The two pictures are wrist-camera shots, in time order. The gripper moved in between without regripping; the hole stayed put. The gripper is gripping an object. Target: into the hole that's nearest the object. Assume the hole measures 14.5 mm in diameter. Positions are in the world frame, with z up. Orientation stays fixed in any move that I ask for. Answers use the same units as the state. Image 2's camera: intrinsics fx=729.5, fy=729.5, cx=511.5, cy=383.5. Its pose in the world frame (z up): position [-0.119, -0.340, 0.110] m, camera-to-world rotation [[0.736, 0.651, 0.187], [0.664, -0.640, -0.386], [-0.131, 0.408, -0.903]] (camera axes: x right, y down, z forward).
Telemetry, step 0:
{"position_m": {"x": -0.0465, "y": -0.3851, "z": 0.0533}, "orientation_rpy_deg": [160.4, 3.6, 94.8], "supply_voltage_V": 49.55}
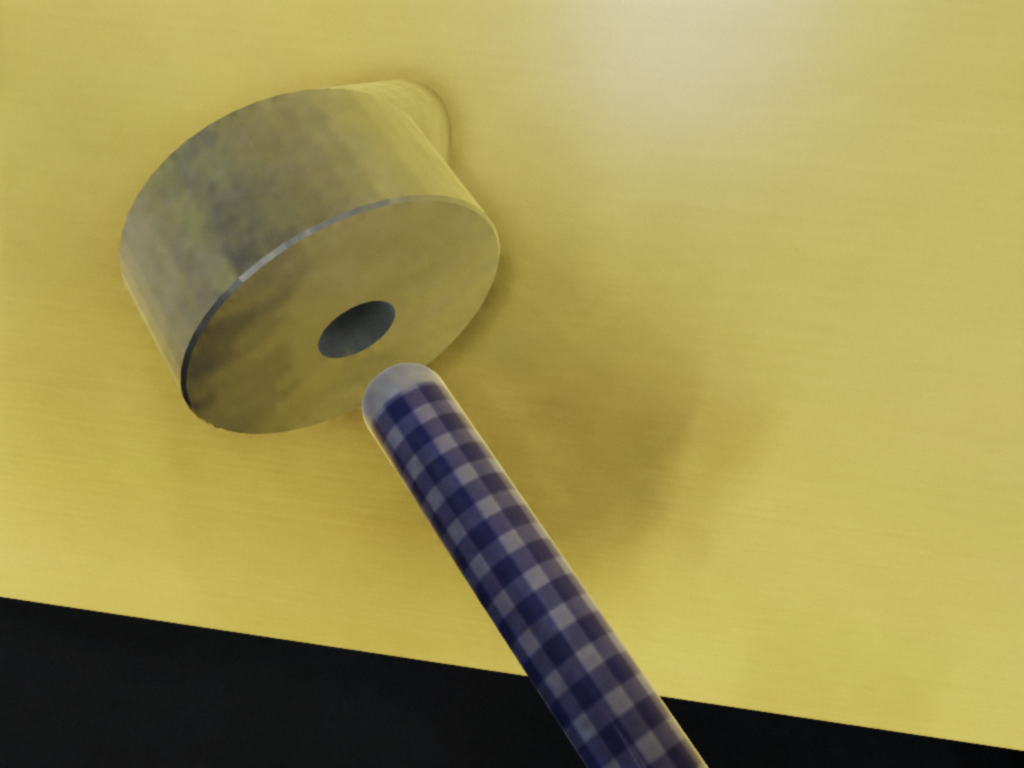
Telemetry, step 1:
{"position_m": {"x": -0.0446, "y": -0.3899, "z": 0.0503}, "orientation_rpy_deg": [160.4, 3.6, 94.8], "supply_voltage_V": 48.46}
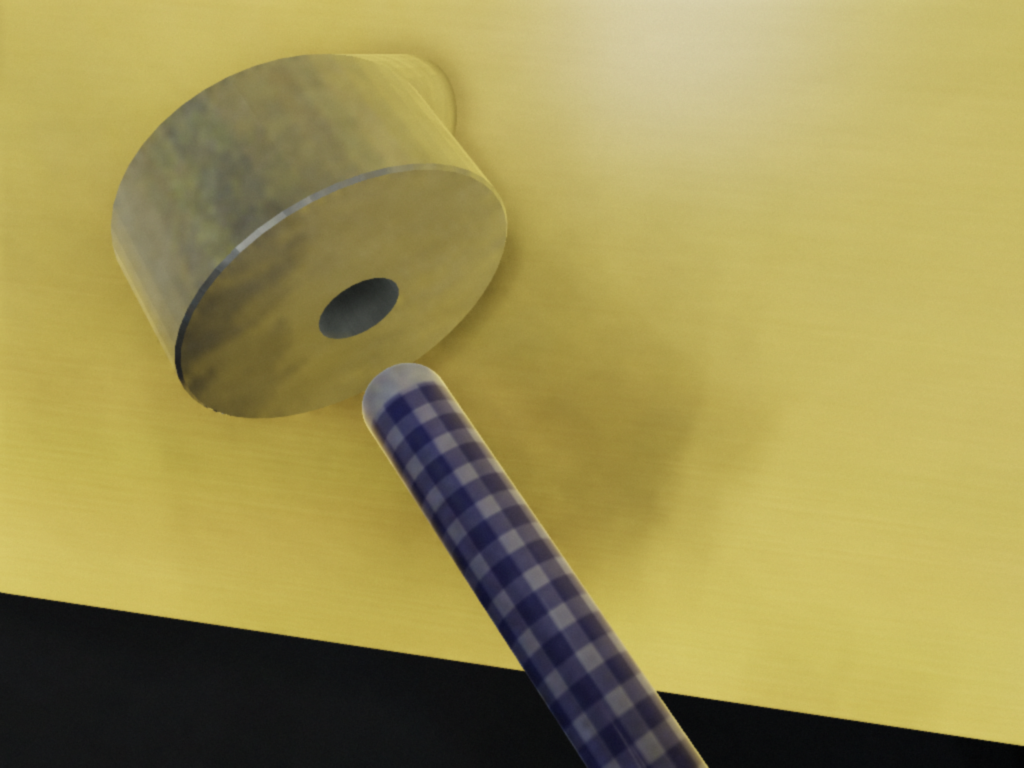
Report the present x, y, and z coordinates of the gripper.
{"x": -0.0446, "y": -0.3899, "z": 0.0503}
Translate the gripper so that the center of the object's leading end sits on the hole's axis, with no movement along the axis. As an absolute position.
{"x": -0.0448, "y": -0.3871, "z": 0.0507}
